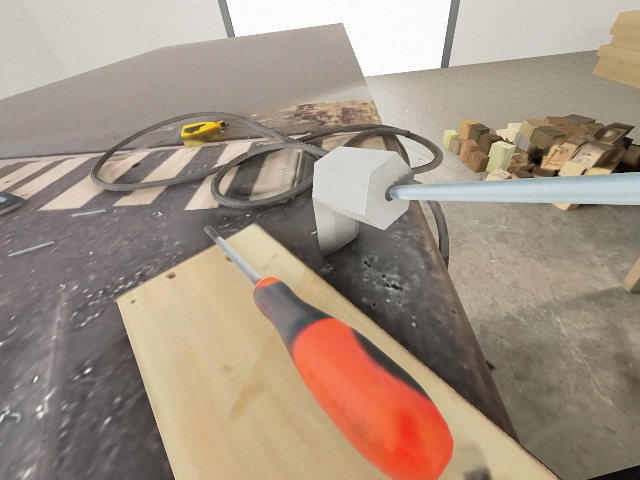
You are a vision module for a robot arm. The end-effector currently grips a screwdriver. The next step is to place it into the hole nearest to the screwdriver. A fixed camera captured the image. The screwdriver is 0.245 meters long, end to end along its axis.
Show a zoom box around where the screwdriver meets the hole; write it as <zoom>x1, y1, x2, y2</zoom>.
<zoom>370, 140, 470, 240</zoom>
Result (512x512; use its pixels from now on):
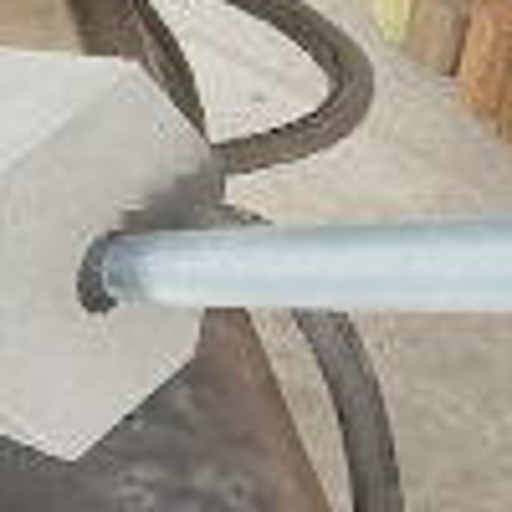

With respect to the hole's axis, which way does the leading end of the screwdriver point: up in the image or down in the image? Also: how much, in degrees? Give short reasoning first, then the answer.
Leading end at x=122, y=270
30 mm back along its center line: x=376, y=260
If it were straight, that would be at x=410, y=339
The difference has a component of 67.9 px up in the image
At about 12.88 px/mm, that's 67.9 / 12.88 = 5.3 mm
Its back end leans asin(5.3 / 30) = 10° that way, so its leading end points down in the image
=> 10 degrees down

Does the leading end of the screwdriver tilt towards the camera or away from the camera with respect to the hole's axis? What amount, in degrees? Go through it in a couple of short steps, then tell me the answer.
If it were straight, the screwdriver would be seen about 53° from end-on
It's seen about 40° from end-on
Its back end leans 53 - 40 = 13° towards the camera, so its leading end points away from the camera
=> 13 degrees away

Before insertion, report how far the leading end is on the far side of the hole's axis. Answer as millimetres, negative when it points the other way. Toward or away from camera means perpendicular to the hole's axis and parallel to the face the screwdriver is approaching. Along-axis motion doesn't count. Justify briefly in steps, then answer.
Leading end at x=122, y=270, hole at x=106, y=272
Gap along the axis ≈ 3.3 mm
Pushed straight in, it lands at x=96, y=263
Its miss has a component of 12.3 px towards the camera
Scale that way ≈ 6.3 px/mm
Offset = 12.3 / 6.3 = 2.0 mm
=> -2.0

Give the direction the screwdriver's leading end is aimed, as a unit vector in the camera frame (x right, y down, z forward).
[-0.42, -0.13, 0.90]

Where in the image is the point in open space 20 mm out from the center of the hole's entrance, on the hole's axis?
x=279, y=314
